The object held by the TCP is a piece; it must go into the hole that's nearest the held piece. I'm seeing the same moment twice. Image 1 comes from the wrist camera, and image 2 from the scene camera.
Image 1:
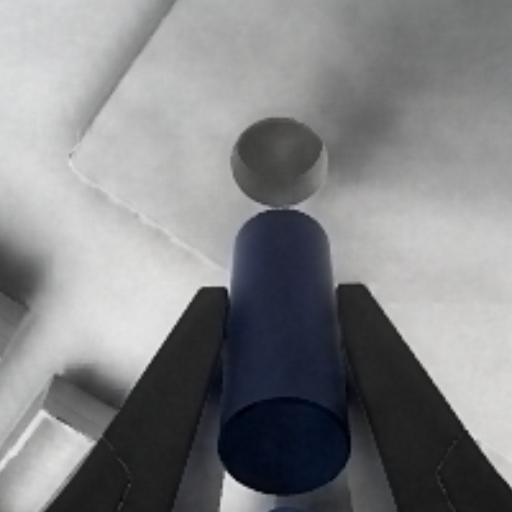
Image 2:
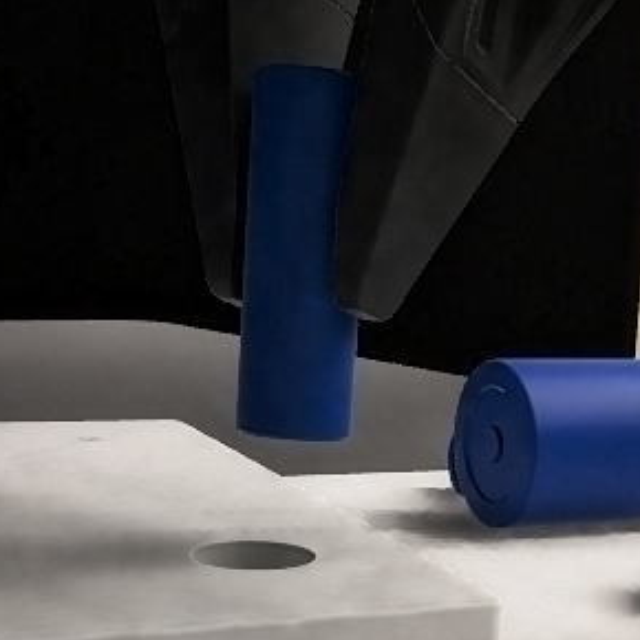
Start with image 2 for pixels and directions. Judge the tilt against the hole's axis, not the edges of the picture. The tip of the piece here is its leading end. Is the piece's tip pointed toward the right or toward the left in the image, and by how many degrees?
Toward the left, 2°
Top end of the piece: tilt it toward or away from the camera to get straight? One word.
toward
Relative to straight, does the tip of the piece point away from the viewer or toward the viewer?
toward
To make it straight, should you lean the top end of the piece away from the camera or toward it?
toward
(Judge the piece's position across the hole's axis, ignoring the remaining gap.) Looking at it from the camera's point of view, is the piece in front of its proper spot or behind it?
behind
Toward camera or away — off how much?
8 mm away from the camera.
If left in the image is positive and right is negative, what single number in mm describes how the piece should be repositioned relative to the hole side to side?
+5 mm
